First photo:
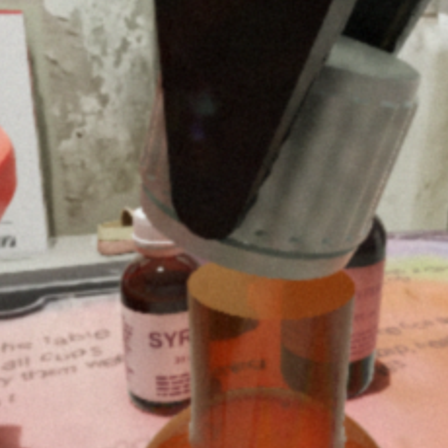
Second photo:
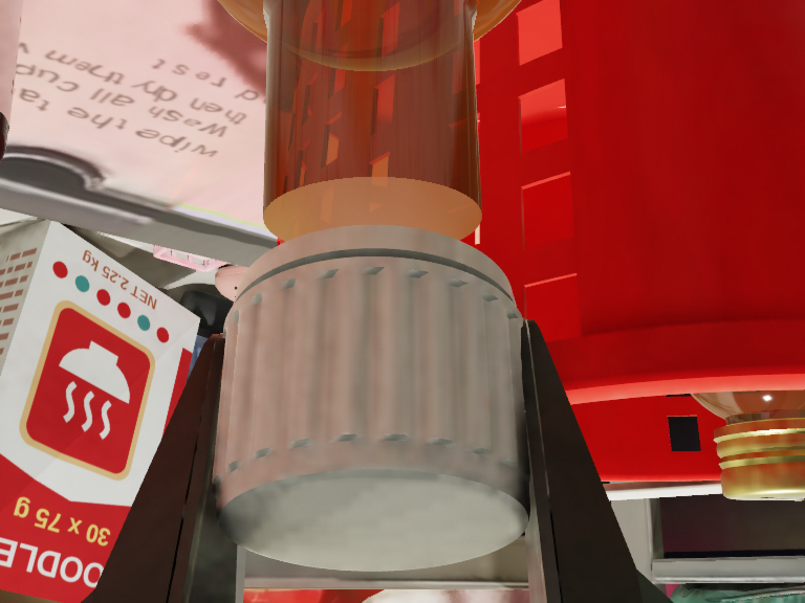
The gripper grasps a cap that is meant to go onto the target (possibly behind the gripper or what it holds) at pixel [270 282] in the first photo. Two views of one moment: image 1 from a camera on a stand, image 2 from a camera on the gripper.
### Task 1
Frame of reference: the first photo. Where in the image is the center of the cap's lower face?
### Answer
(246,221)
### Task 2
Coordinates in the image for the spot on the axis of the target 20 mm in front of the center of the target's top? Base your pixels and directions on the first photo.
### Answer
(274,143)
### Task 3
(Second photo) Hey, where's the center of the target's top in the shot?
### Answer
(373,221)
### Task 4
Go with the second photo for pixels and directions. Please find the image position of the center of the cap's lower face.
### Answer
(375,306)
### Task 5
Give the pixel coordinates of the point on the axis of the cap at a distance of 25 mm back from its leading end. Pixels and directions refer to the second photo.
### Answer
(374,524)
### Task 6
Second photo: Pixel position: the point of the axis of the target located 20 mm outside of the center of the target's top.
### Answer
(375,401)
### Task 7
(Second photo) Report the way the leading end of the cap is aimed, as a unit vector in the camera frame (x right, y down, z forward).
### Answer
[-0.01, -0.84, 0.54]
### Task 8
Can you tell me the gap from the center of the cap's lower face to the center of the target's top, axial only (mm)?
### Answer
8.6 mm
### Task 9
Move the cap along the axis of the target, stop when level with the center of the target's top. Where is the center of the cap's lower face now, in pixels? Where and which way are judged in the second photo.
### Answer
(374,234)
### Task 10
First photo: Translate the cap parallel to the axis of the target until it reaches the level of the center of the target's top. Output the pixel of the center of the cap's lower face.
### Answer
(245,277)
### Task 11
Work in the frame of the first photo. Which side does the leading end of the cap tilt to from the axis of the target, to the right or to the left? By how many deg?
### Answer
left, 15°
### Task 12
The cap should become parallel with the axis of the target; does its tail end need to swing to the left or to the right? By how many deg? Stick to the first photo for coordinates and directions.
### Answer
left, 15°
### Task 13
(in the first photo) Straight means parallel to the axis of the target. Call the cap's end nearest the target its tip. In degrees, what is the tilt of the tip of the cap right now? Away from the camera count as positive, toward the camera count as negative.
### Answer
+7°
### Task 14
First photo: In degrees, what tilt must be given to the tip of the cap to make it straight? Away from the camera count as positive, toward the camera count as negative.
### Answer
-7°
